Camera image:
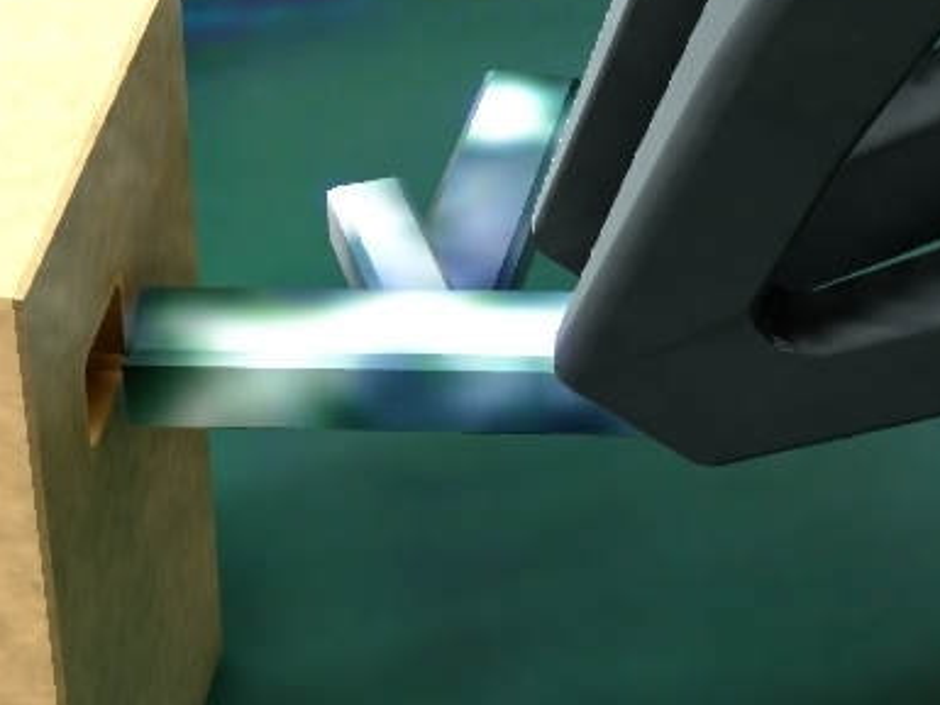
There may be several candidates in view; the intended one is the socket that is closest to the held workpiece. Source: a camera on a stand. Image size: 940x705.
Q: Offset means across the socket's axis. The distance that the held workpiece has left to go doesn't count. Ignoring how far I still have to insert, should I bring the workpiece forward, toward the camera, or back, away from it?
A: I should bring it forward.
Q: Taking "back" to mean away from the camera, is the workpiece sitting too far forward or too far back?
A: too far back
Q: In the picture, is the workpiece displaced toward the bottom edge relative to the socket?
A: No
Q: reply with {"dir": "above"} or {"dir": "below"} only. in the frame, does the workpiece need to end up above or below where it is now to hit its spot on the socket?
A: {"dir": "below"}
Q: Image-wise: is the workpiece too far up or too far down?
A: Too far up
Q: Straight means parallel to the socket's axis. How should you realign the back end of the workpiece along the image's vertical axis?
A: Tilt it down
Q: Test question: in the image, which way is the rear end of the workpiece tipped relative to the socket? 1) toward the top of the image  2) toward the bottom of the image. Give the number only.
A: 1
